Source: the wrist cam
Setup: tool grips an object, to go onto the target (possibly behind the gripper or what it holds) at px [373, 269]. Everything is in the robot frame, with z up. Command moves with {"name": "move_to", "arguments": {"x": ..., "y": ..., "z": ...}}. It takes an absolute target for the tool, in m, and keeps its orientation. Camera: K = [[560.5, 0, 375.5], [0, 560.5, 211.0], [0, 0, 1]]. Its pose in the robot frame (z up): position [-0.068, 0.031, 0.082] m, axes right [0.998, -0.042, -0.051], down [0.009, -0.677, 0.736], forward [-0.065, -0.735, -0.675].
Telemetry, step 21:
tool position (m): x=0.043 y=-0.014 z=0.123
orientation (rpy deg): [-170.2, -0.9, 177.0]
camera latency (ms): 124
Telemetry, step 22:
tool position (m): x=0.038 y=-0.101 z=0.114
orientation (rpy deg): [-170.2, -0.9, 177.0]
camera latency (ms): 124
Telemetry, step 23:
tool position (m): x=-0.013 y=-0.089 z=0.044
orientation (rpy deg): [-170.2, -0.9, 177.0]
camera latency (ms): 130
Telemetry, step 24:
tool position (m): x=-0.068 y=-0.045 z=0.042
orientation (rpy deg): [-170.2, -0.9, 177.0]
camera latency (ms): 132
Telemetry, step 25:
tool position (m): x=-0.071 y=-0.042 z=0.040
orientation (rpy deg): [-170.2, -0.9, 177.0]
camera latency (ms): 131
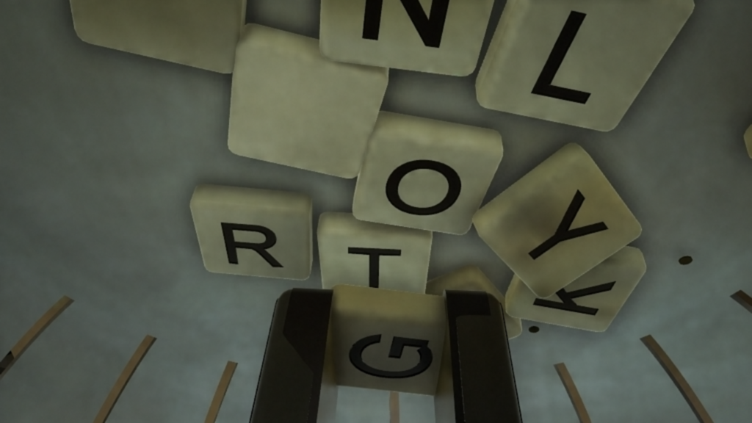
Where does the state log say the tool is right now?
x=-0.071 y=-0.042 z=0.040

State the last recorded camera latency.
131 ms

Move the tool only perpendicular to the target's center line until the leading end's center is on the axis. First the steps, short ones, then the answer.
Now at x=-0.071 y=-0.042 z=0.040
Move by x=-0.003 y=-0.006 z=0.000
x: -0.071 - 0.003 = -0.074
y: -0.042 - 0.006 = -0.048
z: 0.040 + 0.000 = 0.040
So: {"name": "move_to", "arguments": {"x": -0.074, "y": -0.048, "z": 0.040}}

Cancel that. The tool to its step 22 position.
{"name": "move_to", "arguments": {"x": 0.038, "y": -0.101, "z": 0.114}}
